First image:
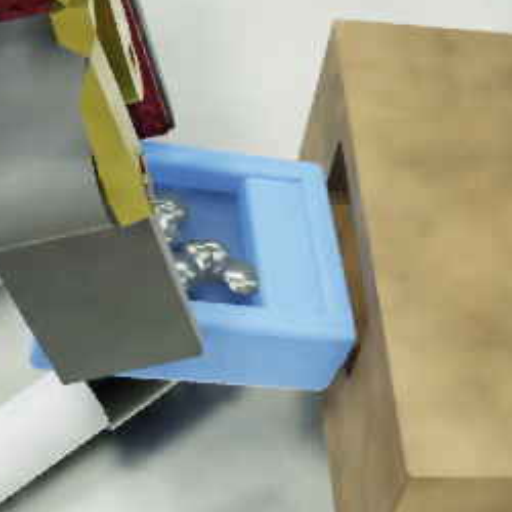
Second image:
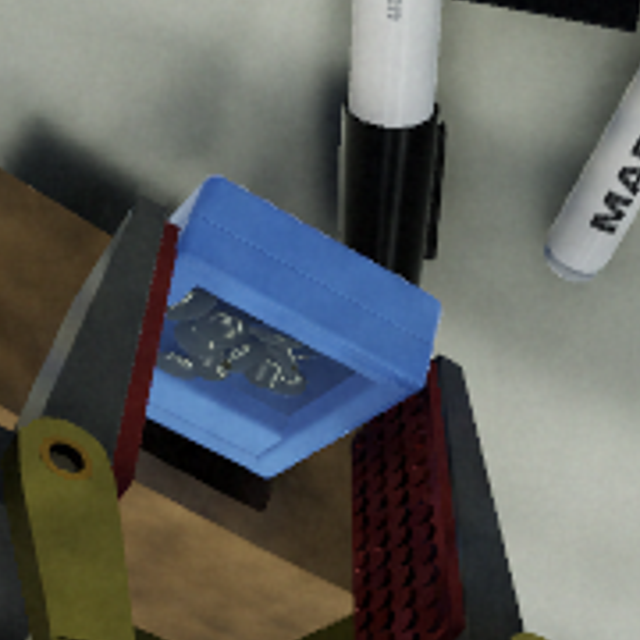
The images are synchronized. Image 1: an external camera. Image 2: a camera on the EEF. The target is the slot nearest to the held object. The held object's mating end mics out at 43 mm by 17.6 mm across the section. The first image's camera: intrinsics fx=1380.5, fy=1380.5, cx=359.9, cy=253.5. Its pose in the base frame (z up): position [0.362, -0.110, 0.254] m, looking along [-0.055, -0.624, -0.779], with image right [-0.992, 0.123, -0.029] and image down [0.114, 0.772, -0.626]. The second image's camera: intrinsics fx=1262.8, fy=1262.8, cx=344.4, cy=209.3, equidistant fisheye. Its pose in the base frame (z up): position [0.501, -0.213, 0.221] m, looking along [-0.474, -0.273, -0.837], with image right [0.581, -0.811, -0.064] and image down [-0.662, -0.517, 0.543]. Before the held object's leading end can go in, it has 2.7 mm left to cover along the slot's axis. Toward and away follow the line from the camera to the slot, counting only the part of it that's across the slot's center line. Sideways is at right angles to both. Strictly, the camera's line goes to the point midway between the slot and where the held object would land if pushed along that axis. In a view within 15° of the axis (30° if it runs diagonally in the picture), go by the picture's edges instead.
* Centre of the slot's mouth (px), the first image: (343, 256)
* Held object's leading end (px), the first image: (326, 275)
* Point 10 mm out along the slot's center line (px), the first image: (290, 254)
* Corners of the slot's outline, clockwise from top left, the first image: (340, 134), (370, 322), (347, 384), (321, 200)
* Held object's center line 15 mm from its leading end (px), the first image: (249, 267)
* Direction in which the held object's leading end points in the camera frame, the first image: [0.93, 0.10, 0.36]
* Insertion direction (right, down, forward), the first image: [0.97, 0.04, 0.24]
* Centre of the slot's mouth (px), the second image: (175, 418)
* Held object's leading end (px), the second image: (181, 391)
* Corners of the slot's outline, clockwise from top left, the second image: (88, 319), (288, 433), (264, 515), (52, 399)
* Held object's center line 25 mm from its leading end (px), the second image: (238, 345)
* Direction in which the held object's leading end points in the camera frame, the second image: [-0.49, 0.43, 0.76]
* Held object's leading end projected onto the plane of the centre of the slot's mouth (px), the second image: (174, 397)
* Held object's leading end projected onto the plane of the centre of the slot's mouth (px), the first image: (340, 275)

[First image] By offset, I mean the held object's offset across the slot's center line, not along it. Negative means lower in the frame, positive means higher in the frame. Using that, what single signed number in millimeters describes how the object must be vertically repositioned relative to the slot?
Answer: +3.6 mm

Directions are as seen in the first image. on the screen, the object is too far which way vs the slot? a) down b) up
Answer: a

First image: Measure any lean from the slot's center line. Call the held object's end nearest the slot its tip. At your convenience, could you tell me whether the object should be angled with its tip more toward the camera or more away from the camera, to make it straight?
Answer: Toward

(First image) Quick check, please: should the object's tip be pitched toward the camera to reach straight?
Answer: Yes

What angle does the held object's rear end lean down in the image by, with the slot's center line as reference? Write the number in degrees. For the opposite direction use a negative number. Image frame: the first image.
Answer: -4

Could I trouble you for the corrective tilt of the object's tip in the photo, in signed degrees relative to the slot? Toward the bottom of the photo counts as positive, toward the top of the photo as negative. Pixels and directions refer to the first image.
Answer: -4°

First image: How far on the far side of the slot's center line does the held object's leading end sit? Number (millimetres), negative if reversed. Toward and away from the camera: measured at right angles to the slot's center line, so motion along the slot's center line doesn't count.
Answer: 2.0

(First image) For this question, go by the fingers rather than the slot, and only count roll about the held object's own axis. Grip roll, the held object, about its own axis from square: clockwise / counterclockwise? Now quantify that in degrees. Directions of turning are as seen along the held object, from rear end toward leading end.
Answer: 1° clockwise

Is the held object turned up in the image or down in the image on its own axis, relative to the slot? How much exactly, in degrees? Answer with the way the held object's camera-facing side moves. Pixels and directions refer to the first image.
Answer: 1° up

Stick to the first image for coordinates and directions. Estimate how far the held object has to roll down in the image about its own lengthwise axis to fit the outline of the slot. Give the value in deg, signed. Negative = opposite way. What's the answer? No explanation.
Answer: 1

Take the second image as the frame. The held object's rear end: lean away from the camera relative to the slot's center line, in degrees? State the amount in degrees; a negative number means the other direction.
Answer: -8

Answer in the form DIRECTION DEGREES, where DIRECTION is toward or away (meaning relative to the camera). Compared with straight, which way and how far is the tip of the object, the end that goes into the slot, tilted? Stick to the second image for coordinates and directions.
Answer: away 8
